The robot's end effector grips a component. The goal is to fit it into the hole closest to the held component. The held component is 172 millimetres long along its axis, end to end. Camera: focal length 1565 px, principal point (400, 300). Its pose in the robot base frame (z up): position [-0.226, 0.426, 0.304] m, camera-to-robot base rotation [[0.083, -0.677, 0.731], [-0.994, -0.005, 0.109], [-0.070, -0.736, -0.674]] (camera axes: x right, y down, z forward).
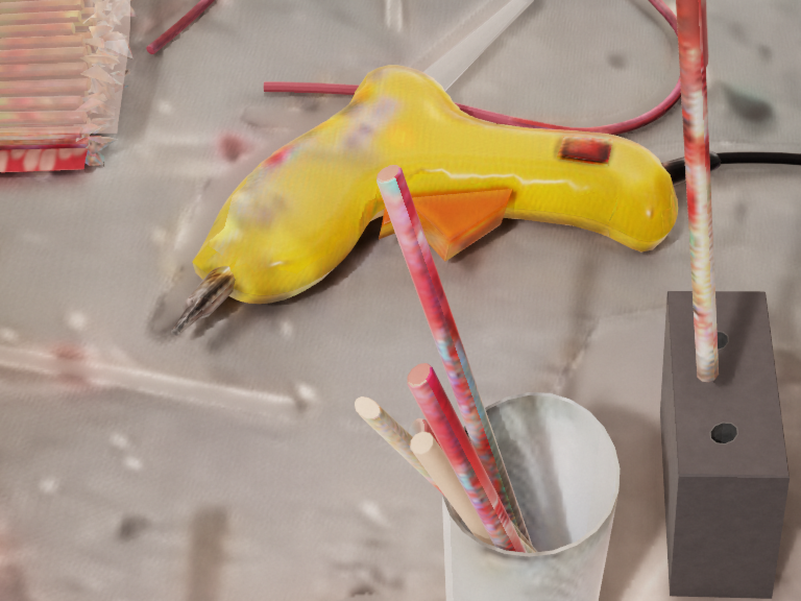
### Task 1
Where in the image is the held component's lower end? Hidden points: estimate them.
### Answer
(707, 375)
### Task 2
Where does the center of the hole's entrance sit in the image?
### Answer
(723, 433)
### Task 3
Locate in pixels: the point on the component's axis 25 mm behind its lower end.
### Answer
(704, 296)
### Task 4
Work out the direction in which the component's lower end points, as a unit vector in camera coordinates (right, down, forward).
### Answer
[0.17, 0.68, 0.71]
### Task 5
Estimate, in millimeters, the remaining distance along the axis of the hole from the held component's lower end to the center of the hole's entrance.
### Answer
14.1 mm
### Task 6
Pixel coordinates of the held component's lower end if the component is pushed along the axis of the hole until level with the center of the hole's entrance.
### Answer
(703, 419)
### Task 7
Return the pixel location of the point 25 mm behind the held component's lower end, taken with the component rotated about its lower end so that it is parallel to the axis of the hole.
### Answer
(715, 290)
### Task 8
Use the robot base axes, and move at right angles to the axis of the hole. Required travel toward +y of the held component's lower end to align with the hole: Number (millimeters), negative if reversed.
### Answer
-4.1
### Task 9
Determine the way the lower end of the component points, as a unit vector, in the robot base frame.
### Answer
[0.07, -0.10, -0.99]
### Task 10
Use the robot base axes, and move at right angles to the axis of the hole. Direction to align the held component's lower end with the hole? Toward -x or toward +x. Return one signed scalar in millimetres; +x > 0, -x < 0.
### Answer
-4.0
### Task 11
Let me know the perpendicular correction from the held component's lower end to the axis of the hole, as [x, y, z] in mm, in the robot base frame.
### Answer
[-4.0, -4.1, 0.0]
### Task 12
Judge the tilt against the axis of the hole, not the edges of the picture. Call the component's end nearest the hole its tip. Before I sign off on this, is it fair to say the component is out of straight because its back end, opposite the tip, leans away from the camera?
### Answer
No
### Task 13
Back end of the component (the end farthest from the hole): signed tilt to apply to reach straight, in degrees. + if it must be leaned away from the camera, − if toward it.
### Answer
5°
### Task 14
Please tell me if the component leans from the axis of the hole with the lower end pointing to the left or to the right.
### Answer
Right
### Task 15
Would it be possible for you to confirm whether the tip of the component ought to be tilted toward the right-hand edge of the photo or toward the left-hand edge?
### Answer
It ought to be tilted toward the left-hand edge.
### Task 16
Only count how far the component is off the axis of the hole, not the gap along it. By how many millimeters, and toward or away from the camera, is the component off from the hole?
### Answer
3.4 mm away from the camera.
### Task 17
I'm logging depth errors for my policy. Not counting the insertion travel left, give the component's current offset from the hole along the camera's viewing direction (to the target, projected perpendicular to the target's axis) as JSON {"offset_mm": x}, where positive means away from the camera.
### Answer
{"offset_mm": 3.4}
